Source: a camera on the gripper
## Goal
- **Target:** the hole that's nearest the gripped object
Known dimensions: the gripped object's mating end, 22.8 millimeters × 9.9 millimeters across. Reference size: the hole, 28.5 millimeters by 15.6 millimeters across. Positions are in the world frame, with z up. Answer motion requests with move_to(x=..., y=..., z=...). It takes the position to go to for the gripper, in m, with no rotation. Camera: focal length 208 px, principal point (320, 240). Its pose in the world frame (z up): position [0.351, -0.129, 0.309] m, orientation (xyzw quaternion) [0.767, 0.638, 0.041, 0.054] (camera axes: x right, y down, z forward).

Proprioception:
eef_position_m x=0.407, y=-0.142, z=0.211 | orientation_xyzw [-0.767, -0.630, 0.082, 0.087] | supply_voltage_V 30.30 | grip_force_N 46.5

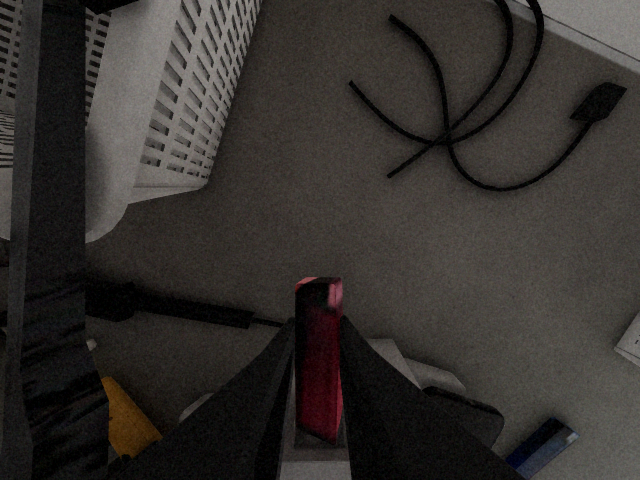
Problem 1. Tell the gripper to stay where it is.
move_to(x=0.407, y=-0.142, z=0.211)
